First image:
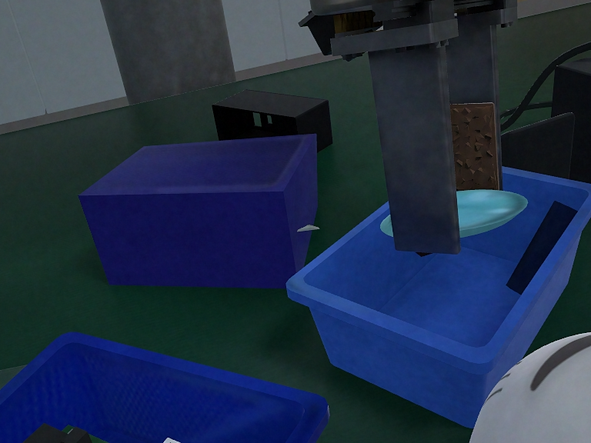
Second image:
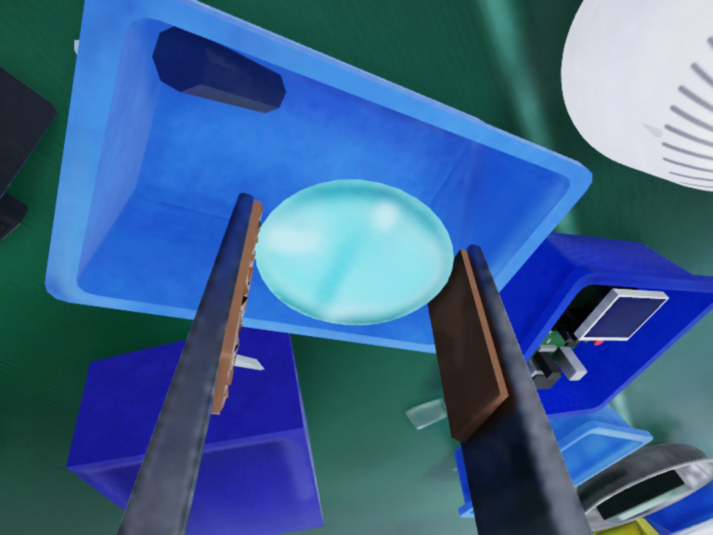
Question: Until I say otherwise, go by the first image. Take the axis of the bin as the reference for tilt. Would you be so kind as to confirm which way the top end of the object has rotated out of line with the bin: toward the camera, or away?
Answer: Away
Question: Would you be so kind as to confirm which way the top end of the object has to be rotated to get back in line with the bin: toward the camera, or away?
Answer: Toward
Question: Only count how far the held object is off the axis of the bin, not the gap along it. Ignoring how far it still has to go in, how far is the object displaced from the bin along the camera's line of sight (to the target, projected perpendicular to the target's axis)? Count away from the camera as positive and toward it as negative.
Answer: -1.2 mm
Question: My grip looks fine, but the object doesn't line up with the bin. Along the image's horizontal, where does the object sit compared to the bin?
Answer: To the left of it.
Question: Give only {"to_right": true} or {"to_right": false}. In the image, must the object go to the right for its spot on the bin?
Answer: {"to_right": true}
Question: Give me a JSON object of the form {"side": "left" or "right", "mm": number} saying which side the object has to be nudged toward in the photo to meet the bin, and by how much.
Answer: {"side": "right", "mm": 5.0}
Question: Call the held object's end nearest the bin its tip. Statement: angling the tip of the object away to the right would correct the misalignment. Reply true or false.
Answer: false
